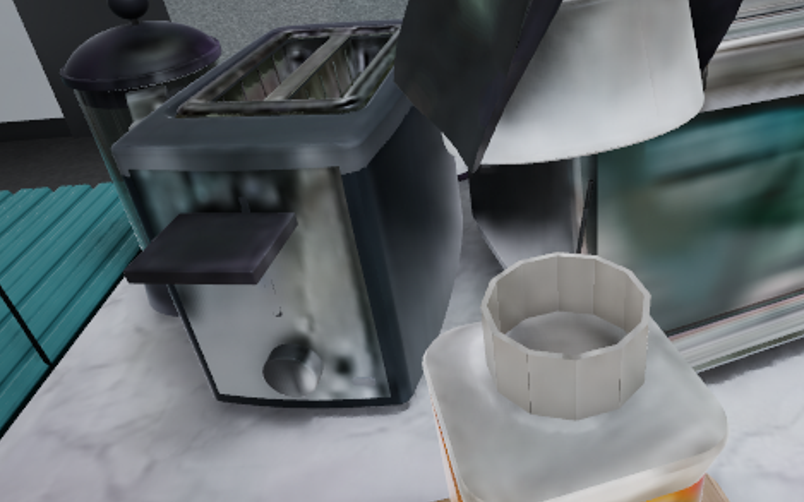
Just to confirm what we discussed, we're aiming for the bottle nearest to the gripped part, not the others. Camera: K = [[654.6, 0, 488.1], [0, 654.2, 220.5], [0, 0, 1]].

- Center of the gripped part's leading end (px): (571, 127)
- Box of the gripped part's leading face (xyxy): [447, 95, 704, 168]
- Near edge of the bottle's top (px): (565, 360)
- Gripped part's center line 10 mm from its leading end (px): (561, 67)
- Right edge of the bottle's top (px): (652, 300)
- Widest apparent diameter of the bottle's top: 169 px
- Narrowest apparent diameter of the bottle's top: 106 px
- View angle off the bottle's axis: 51°
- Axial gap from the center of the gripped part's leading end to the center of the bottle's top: 46 mm
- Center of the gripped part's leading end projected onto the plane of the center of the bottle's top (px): (573, 337)
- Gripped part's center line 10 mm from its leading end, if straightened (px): (570, 69)
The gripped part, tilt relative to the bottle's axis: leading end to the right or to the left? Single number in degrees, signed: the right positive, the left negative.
+9
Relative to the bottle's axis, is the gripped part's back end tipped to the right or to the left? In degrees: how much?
9° left
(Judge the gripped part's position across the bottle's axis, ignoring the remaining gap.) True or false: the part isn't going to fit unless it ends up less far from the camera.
False
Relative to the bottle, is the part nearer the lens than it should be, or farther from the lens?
Nearer
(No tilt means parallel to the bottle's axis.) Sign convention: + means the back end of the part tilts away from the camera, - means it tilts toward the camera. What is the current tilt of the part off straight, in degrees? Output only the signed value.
+12
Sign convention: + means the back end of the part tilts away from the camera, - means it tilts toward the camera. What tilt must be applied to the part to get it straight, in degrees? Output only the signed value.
-12
